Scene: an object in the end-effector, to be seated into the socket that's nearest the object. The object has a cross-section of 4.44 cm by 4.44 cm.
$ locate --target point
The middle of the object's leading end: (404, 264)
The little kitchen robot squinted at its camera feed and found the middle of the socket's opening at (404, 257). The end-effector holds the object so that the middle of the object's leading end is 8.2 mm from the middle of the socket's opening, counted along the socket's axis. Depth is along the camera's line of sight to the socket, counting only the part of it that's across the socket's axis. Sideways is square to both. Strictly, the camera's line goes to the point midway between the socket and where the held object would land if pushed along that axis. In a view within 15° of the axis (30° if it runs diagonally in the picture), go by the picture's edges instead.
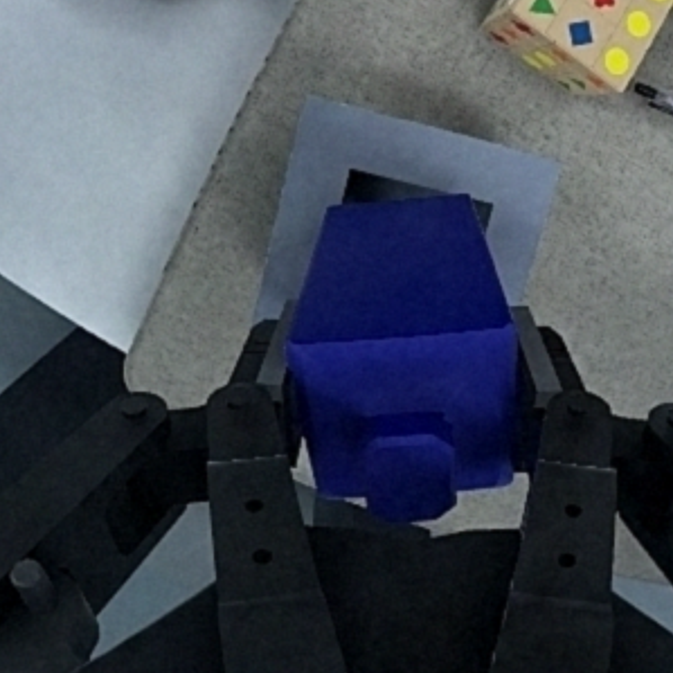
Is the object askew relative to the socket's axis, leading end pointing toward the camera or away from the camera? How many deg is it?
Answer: Toward, 8°
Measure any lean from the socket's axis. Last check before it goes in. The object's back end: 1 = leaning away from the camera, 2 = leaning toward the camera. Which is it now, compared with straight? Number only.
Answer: 1
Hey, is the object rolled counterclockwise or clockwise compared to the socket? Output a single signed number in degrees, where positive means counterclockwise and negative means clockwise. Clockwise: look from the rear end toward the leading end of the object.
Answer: 21
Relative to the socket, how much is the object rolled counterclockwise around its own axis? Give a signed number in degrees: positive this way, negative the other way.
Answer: 21
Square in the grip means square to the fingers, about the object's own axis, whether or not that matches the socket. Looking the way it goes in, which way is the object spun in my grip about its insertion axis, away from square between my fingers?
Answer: Counterclockwise
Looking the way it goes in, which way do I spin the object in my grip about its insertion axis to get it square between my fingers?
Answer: Clockwise
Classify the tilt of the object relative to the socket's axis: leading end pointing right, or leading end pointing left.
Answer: Right
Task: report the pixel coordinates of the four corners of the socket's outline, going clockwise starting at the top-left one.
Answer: (349, 167), (494, 203), (454, 340), (314, 309)
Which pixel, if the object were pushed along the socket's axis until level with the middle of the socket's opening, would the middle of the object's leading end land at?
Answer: (402, 257)
